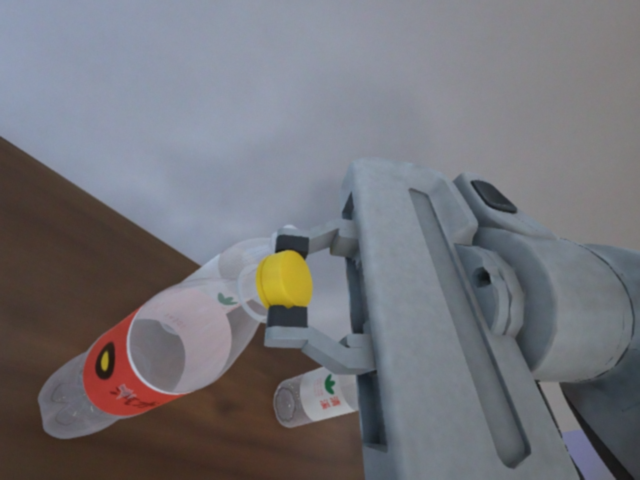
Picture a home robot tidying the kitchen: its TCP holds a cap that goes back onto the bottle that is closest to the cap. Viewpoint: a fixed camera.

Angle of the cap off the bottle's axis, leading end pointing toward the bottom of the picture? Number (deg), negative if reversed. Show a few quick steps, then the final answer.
Leading end at (275, 284)
10 mm back along its center line: (291, 280)
If it were straight, that would be at (289, 276)
The difference has a component of 4.2 px toward the bottom of the picture
At about 1.97 px/mm, that's 4.2 / 1.97 = 2.1 mm
Its back end leans asin(2.1 / 10) = 12° that way, so its leading end points toward the top of the picture
So: -12
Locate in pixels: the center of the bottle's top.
(264, 291)
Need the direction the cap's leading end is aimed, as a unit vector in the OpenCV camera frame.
[-0.88, 0.29, 0.38]
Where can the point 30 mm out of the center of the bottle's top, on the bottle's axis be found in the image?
(306, 266)
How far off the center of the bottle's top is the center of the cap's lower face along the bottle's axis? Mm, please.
8.8 mm
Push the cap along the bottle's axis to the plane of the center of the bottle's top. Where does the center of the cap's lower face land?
(264, 291)
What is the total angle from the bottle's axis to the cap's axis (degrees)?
12
